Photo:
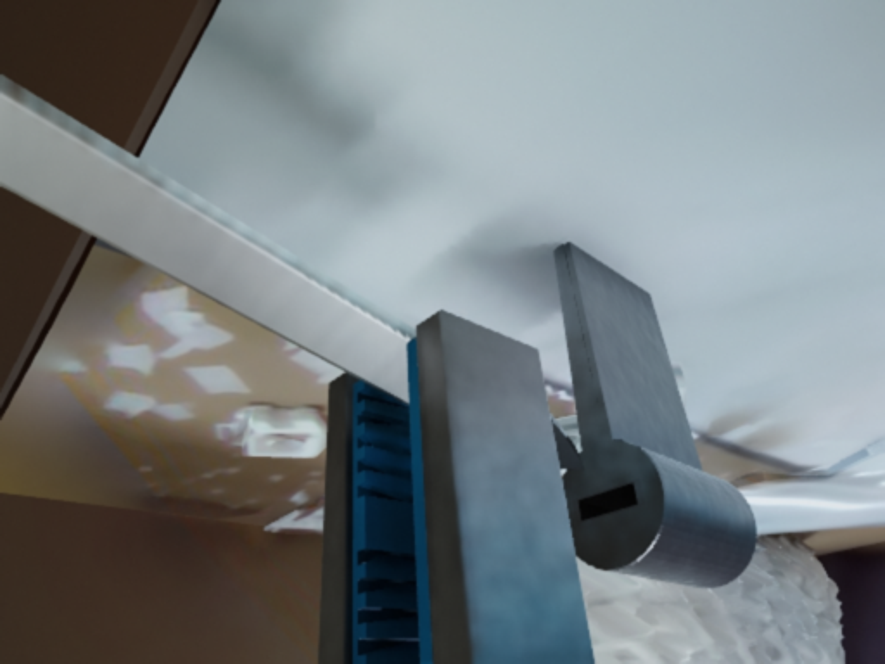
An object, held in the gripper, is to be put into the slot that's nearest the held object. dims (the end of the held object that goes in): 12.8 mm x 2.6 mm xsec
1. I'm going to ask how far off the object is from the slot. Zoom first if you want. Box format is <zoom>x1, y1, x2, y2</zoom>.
<zoom>540, 370, 770, 600</zoom>
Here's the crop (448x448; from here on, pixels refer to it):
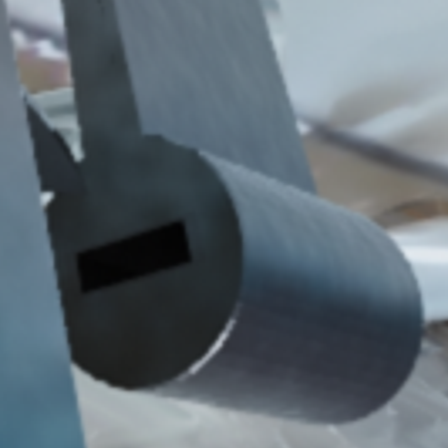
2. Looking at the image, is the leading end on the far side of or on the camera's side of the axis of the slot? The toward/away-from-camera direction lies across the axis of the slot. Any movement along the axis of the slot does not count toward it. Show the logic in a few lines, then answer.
Leading end at (89, 195), slot at (131, 257)
Gap along the axis ≈ 17.9 mm
Pushed straight in, it lands at (186, 227)
Its miss has a component of 46.2 px towards the camera
Scale that way ≈ 7.71 px/mm
Offset = 46.2 / 7.71 = 6.0 mm
=> Camera's side
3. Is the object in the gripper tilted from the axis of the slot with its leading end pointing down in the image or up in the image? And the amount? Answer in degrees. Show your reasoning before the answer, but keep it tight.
Leading end at (89, 195)
10 mm back along its center line: (24, 158)
If it were straight, that would be at (28, 175)
The difference has a component of 15.4 px up in the image
At about 10.25 px/mm, that's 15.4 / 10.25 = 1.5 mm
Its tail end leans asin(1.5 / 10) = 9° that way, so its leading end points down in the image
=> Down, 9 deg
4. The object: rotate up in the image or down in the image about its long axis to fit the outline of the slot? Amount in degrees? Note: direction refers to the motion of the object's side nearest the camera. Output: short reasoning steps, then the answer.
Across its leading end, its midline runs from (84, 199) to (95, 191)
Matched to the slot, that would run from (83, 198) to (95, 193)
So it's rolled about 17° up in the image
=> Down, 17 deg
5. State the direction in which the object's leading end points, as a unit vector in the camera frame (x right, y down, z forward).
[0.75, 0.47, 0.47]
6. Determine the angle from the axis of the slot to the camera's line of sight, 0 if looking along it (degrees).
35 deg
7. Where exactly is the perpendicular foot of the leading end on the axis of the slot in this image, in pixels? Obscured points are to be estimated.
(32, 228)
